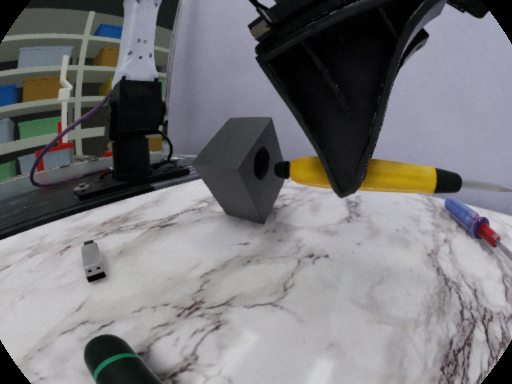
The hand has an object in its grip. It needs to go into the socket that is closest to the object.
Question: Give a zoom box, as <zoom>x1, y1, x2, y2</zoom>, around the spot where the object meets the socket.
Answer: <zoom>220, 110, 330, 220</zoom>
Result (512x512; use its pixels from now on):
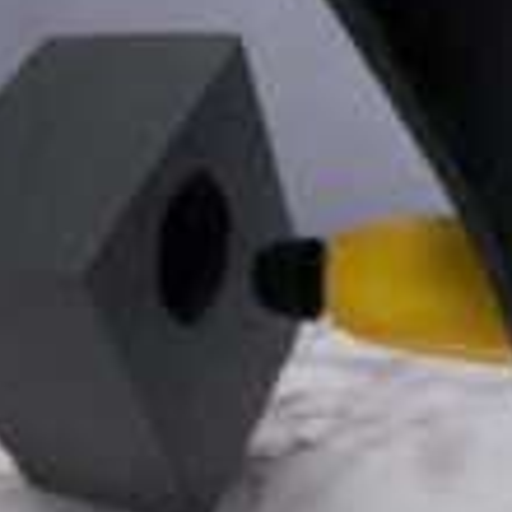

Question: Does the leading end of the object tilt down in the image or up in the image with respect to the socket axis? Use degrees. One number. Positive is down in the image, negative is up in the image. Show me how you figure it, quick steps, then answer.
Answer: Leading end at (260, 277)
20 mm back along its center line: (389, 283)
If it were straight, that would be at (390, 295)
The difference has a component of 12.1 px up in the image
At about 7.16 px/mm, that's 12.1 / 7.16 = 1.7 mm
Its rear end leans asin(1.7 / 20) = 5° that way, so its leading end points down in the image
=> 5

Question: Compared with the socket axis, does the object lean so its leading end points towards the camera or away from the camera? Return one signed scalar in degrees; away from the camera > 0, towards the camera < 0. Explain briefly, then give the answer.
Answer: If it were straight, the object would be seen about 67° from end-on
It's seen about 65° from end-on
Its rear end leans 67 - 65 = 2° towards the camera, so its leading end points away from the camera
=> 2

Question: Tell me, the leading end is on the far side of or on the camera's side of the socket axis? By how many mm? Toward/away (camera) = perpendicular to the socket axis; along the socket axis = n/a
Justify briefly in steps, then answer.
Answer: Leading end at (260, 277), socket at (196, 249)
Gap along the axis ≈ 10.6 mm
Pushed straight in, it lands at (196, 269)
Its miss has a component of 3.0 px away from the camera
Scale that way ≈ 3.02 px/mm
Offset = 3.0 / 3.02 = 1.0 mm
=> 1.0 mm to the far side

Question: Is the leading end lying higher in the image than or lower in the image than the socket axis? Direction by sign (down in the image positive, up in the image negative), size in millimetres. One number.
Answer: 3.0

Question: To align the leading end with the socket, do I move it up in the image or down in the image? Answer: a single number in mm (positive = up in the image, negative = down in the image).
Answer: 3.0
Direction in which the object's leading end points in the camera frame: [-0.86, -0.08, 0.51]
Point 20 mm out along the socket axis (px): (320, 264)
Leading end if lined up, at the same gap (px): (260, 257)
